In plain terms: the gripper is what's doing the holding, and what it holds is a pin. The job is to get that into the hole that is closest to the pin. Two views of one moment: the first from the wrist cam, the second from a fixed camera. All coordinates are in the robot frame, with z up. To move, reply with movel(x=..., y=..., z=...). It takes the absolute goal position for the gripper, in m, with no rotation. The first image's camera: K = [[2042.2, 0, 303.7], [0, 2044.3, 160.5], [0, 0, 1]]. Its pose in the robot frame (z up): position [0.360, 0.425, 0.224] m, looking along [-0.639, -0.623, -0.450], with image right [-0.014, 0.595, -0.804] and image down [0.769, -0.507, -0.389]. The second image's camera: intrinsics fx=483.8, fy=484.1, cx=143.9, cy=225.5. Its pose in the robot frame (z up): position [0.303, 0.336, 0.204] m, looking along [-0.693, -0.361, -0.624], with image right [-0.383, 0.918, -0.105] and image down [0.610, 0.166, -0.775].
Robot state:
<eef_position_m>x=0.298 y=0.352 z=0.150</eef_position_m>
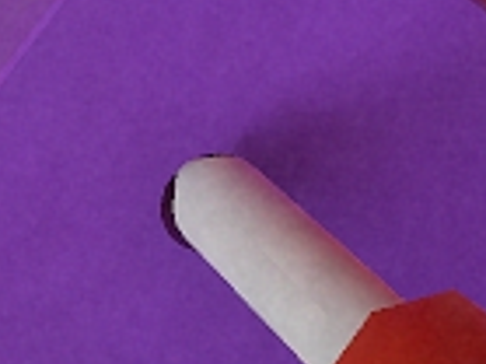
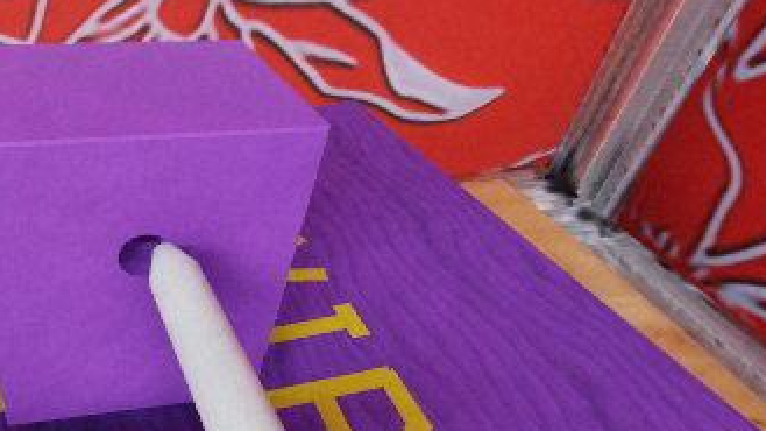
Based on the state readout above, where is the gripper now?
x=0.298 y=0.352 z=0.150
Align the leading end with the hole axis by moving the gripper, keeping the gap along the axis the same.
movel(x=0.299, y=0.350, z=0.145)
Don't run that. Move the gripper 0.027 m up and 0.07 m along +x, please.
movel(x=0.368, y=0.352, z=0.177)
